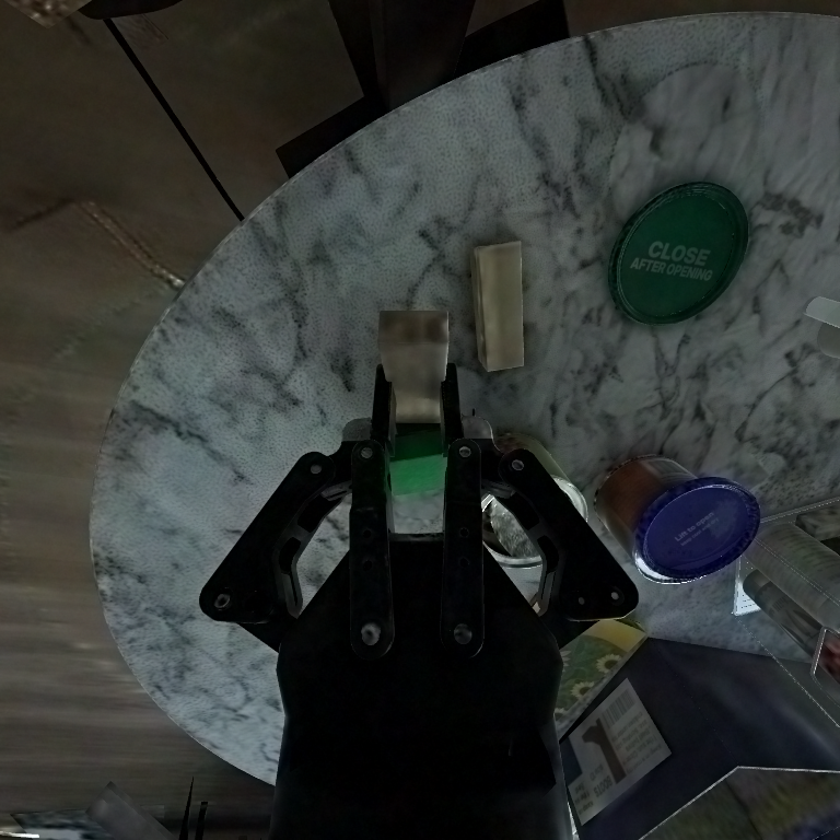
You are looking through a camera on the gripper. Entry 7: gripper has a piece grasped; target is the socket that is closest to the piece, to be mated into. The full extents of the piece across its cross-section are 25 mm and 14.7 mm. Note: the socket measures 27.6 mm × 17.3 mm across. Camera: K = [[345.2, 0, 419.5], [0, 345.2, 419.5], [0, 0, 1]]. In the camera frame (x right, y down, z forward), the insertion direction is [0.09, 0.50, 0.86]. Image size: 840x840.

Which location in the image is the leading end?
[418, 411]

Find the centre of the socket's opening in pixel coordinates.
[415, 417]

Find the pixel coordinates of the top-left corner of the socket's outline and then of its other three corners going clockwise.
[389, 408], [437, 401], [442, 427], [392, 435]

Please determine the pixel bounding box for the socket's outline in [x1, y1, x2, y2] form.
[389, 401, 442, 435]

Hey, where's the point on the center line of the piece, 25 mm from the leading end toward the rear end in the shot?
[417, 390]

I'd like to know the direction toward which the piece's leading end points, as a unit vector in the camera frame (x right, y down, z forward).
[0.02, 0.38, 0.93]

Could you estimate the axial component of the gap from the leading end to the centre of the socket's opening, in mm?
2

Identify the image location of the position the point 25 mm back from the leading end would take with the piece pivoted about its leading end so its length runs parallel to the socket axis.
[413, 384]

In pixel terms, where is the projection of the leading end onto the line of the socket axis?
[415, 416]

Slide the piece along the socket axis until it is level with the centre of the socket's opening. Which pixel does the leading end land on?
[418, 412]

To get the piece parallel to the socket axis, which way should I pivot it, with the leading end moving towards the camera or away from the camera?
towards

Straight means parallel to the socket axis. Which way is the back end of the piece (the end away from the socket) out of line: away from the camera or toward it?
Toward it

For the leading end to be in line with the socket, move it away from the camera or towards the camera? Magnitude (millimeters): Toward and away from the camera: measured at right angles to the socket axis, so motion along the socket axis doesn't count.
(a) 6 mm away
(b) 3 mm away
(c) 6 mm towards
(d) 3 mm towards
d

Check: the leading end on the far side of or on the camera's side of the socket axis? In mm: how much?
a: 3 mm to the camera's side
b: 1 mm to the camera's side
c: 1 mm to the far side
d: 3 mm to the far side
d

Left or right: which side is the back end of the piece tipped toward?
Right

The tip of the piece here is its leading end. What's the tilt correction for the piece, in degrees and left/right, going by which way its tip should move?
3° right

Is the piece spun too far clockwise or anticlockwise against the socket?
clockwise

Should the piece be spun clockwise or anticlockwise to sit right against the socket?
anticlockwise

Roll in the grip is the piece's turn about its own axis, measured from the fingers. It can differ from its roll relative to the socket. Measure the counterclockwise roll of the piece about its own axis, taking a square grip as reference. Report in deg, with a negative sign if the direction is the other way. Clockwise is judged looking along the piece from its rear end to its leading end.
-1
